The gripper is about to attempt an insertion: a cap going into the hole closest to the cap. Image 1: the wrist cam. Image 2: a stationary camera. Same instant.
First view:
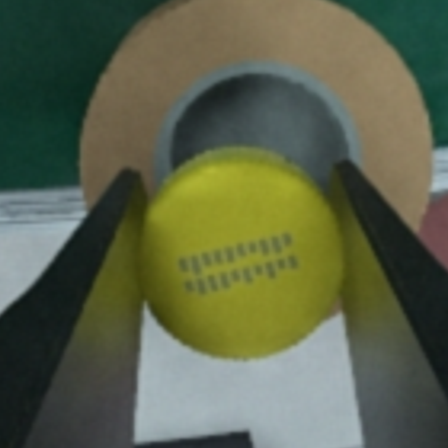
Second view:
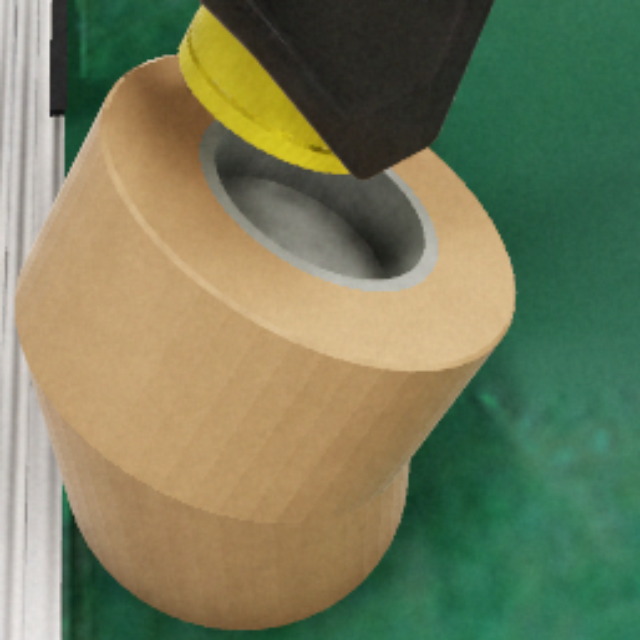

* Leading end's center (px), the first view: [239, 237]
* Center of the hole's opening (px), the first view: [258, 165]
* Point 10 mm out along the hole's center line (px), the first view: [261, 171]
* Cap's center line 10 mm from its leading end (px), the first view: [239, 250]
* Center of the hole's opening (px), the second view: [323, 196]
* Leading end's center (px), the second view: [284, 99]
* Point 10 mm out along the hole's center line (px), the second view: [355, 145]
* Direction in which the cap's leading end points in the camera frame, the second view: [-0.52, 0.73, 0.44]
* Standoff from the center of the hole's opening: 1.1 cm
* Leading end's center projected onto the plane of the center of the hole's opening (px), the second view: [250, 157]
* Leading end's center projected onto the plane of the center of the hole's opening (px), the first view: [238, 225]
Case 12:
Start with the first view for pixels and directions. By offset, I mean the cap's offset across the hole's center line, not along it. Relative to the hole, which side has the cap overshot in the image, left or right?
Left
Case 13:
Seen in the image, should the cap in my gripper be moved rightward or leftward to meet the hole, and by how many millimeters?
Rightward, 4 mm
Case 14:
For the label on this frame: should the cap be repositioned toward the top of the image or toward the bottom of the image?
Top
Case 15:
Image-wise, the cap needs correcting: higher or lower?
Higher
